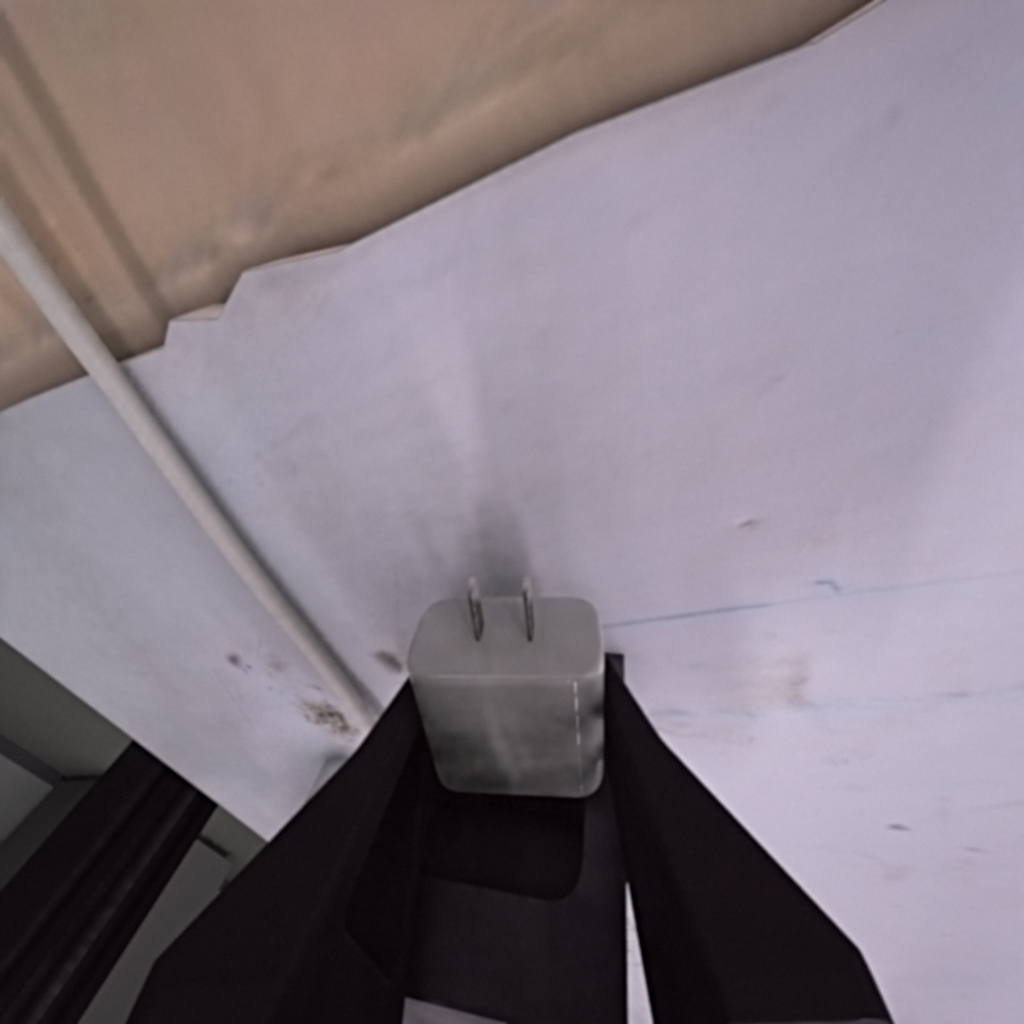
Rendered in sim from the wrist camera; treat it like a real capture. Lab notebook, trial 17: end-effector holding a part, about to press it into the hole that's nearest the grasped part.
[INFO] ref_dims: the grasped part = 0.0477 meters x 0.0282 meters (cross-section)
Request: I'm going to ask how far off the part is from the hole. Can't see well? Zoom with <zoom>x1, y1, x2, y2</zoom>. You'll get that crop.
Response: <zoom>240, 514, 750, 1024</zoom>
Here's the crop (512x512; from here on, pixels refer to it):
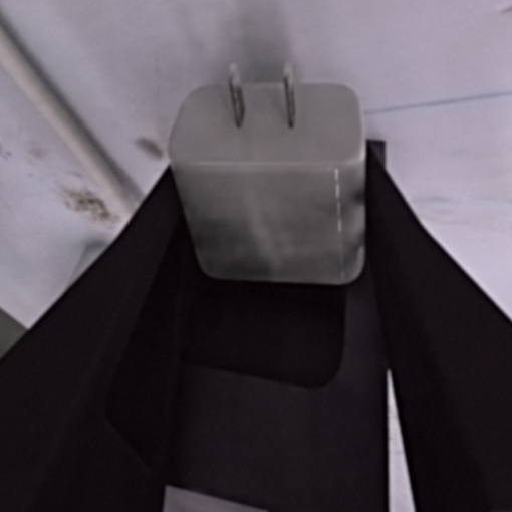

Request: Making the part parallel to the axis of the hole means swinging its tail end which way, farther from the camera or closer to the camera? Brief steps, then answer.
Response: If it were straight, the part would be seen about 29° from end-on
It's seen about 33° from end-on
Its tail end leans 33 - 29 = 4° farther from the camera, so its leading end points closer to the camera
=> Closer

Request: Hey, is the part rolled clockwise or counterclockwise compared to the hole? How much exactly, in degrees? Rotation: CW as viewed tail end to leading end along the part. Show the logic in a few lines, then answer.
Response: Across its leading end, its midline runs from (206, 235) to (361, 240)
Matched to the hole, that would run from (208, 228) to (361, 248)
So it's rolled about 6° counterclockwise
=> Counterclockwise, 6 deg

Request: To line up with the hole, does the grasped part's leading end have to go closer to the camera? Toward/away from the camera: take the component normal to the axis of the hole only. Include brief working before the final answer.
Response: Leading end at (282, 238), hole at (251, 305)
Gap along the axis ≈ 2.9 mm
Pushed straight in, it lands at (282, 243)
Its miss has a component of 53.6 px farther from the camera
Scale that way ≈ 3.58 px/mm
Offset = 53.6 / 3.58 = 15.0 mm
=> Yes

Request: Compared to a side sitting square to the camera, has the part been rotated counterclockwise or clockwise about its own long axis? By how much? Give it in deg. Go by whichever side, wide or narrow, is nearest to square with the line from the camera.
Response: Clockwise, 12 deg

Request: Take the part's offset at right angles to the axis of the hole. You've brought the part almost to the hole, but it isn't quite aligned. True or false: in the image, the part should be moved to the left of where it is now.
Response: True

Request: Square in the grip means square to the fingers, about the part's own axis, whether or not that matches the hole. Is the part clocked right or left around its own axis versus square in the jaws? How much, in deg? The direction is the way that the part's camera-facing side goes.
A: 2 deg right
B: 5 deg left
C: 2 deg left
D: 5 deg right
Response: B
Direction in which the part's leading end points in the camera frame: [0.09, 0.86, 0.50]
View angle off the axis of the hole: 24 deg
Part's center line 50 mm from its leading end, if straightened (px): (268, 125)
